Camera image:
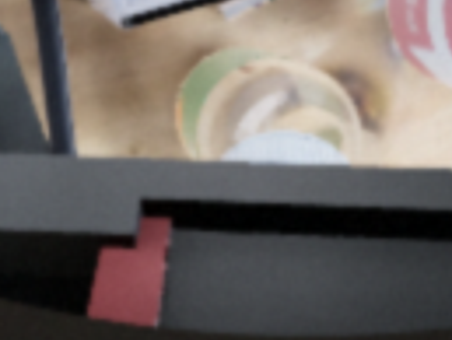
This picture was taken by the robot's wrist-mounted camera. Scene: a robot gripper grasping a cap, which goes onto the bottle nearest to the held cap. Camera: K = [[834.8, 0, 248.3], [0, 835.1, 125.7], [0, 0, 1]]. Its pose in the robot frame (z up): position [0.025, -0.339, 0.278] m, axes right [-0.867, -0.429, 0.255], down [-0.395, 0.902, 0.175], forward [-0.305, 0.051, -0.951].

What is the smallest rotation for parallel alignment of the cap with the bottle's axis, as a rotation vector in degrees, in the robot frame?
[8, -13, 0]
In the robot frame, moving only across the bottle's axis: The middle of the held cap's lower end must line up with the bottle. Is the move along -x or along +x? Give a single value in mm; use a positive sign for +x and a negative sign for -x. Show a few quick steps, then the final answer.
Move right ≈ 21.9 mm, along [-0.90, -0.44, 0.00]
Move toward the bottom of the picture ≈ 1.2 mm, along [-0.44, 0.90, 0.00]
x: 21.9 × -0.9 + 1.2 × -0.44 = -20.2 mm
Answer: -20.2
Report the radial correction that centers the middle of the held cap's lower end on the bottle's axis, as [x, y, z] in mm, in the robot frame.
[-20.1, -8.6, 0.0]
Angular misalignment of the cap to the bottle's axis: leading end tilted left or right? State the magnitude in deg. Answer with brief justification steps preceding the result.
Leading end at (283, 210)
10 mm back along its center line: (284, 227)
If it were straight, that would be at (299, 225)
The difference has a component of 14.3 px left
At about 5.28 px/mm, that's 14.3 / 5.28 = 2.7 mm
Its back end leans asin(2.7 / 10) = 16° that way, so its leading end points right
Answer: 16° right
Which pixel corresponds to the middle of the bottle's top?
(334, 174)
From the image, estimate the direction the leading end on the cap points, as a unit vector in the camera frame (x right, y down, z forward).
[0.02, -0.21, 0.98]
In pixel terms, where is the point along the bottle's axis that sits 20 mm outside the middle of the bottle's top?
(368, 195)
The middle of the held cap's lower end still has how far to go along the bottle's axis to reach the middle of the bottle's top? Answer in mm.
30.0 mm
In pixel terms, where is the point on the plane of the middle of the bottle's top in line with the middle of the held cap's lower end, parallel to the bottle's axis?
(244, 174)
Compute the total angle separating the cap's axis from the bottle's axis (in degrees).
16
